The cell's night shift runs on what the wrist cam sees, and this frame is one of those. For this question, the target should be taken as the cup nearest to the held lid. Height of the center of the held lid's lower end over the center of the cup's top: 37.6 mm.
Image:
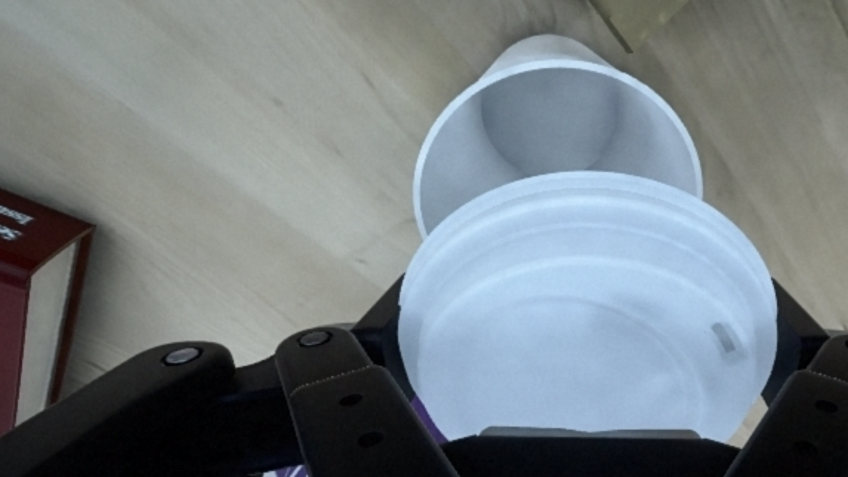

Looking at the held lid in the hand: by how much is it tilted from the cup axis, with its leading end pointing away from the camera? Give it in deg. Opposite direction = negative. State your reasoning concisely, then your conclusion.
If it were straight, the held lid would be seen about 44° from end-on
It's seen about 43° from end-on
Its back end leans 44 - 43 = 1° nearer to the camera, so its leading end points further from the camera
Answer: 1

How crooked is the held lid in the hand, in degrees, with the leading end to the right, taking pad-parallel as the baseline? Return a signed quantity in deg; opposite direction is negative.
0

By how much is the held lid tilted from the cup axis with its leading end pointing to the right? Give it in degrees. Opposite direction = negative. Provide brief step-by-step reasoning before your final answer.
Leading end at [587, 346]
10 mm back along its center line: [587, 379]
If it were straight, that would be at [591, 379]
The difference has a component of 4.7 px to the left
At about 4.78 px/mm, that's 4.7 / 4.78 = 1.0 mm
Its back end leans asin(1.0 / 10) = 6° that way, so its leading end points to the right
Answer: 6

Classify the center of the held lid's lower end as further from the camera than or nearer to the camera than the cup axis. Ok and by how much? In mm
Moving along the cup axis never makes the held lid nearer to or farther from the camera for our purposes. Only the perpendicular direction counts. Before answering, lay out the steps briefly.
Leading end at [587, 346], cup at [561, 214]
Gap along the axis ≈ 37.6 mm
Pushed straight on, it lands at [575, 256]
Its miss has a component of 43.2 px further from the camera
Scale that way ≈ 3.14 px/mm
Offset = 43.2 / 3.14 = 13.8 mm
Answer: Further, 13.8 mm

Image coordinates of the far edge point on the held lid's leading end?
[599, 457]

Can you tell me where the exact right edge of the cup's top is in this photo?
[703, 198]

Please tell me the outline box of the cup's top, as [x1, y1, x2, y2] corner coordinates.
[412, 59, 702, 322]
